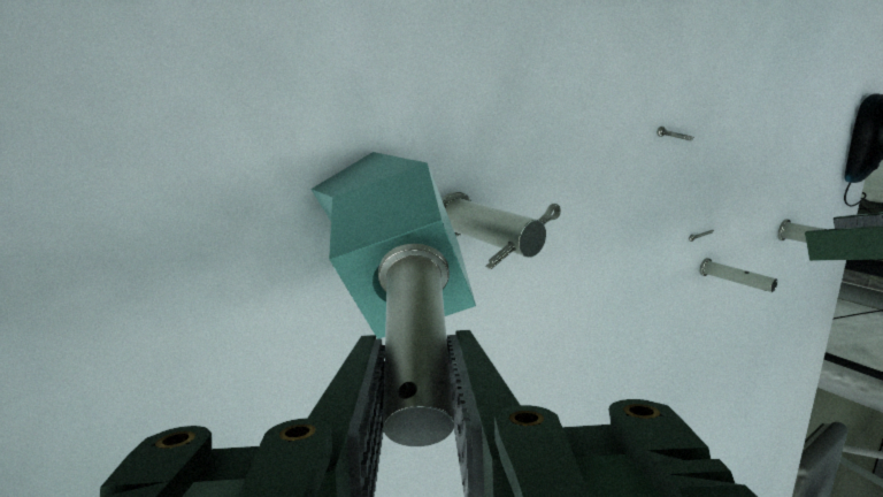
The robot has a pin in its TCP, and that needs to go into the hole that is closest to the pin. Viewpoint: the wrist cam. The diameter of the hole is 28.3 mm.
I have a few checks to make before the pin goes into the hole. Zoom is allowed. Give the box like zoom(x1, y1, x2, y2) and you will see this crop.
zoom(200, 60, 620, 480)
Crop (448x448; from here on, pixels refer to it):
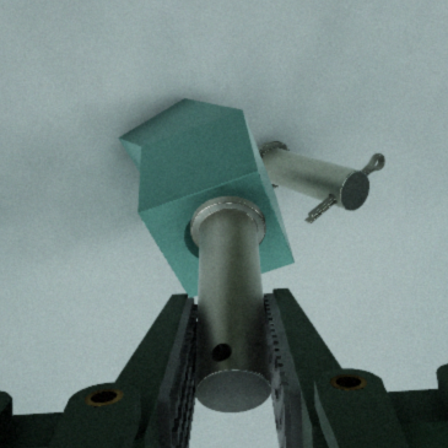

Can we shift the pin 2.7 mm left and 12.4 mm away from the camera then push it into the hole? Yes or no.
No. Swing the pin's back end 4° right, pivoting on its leading end. Then make that move, and guide it straight in.

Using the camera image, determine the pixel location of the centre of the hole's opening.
(222, 235)

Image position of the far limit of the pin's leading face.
(232, 252)

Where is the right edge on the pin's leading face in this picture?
(265, 221)

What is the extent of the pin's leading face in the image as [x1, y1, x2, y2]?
[190, 195, 265, 252]

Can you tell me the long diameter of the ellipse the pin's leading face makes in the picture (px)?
75 px

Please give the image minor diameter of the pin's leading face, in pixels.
57 px

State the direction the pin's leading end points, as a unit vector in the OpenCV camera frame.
[-0.06, -0.61, 0.79]

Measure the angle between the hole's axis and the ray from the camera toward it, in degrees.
40°

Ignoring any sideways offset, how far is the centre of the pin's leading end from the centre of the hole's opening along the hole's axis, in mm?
9.5 mm

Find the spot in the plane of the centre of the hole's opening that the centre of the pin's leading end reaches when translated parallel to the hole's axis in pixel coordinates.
(225, 208)
